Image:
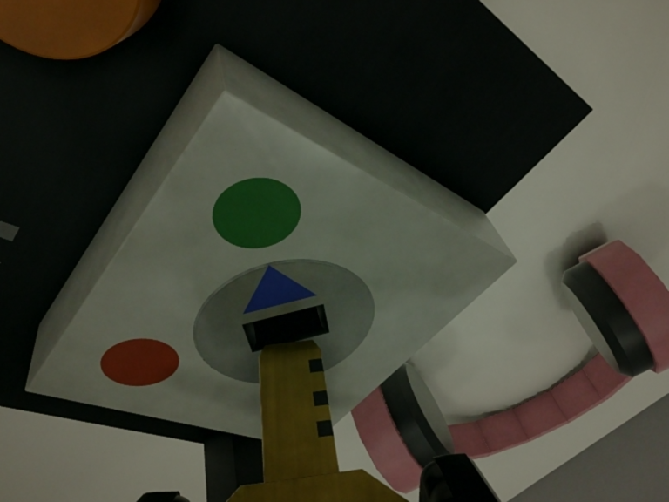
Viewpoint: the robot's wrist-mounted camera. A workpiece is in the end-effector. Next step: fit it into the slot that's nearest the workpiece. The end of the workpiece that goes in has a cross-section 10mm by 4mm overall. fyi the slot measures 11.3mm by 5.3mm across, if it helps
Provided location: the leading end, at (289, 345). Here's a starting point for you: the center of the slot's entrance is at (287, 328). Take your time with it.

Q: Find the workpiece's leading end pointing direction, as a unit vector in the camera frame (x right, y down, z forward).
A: [-0.14, -0.65, 0.75]
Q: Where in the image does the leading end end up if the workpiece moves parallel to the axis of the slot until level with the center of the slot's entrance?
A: (287, 338)
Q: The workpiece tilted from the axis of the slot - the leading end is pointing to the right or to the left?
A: right
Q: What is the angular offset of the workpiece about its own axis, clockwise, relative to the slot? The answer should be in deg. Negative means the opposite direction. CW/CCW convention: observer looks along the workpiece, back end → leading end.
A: 6
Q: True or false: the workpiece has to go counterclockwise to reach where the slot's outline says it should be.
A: True.
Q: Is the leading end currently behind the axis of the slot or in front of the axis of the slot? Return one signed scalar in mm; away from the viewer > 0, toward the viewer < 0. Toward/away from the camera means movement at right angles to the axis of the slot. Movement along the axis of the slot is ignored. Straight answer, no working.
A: 2.6
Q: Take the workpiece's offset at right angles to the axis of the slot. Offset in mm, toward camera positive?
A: -2.6 mm
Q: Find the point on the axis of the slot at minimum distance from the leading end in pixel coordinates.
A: (288, 335)
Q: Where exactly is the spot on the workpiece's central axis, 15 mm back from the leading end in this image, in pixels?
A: (297, 425)
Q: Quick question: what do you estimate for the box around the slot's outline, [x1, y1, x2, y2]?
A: [246, 307, 325, 349]
